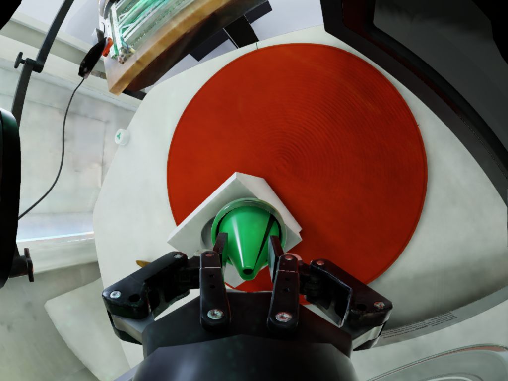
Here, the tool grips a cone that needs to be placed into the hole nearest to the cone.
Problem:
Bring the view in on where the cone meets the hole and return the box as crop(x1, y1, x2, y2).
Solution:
crop(150, 100, 370, 320)
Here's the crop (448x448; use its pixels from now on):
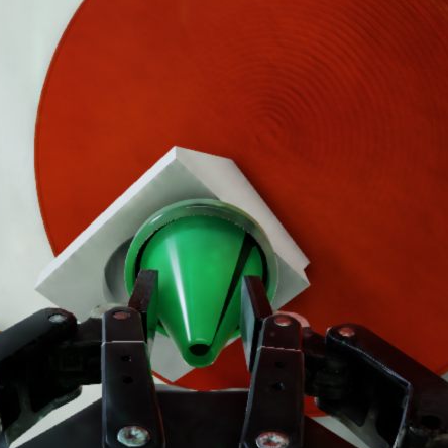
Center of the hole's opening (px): (173, 287)
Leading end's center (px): (201, 270)
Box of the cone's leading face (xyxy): [127, 198, 276, 334]
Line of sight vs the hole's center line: 37.9 degrees
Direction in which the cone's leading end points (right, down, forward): [-0.01, -0.23, 0.97]
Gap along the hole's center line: 0.0087 m
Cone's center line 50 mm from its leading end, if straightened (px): (212, 346)
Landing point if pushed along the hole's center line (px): (200, 260)
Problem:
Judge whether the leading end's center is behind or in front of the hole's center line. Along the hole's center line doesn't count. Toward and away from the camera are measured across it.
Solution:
In front
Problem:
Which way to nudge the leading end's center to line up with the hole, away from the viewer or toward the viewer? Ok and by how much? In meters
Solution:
Away, 0.0152 m
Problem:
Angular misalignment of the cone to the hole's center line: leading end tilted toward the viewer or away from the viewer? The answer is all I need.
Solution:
Away
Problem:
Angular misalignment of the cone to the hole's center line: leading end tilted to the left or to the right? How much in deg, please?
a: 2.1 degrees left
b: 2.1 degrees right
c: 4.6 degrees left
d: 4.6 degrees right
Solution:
d
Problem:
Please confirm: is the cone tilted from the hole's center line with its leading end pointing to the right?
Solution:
Yes
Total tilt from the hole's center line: 13.0 degrees
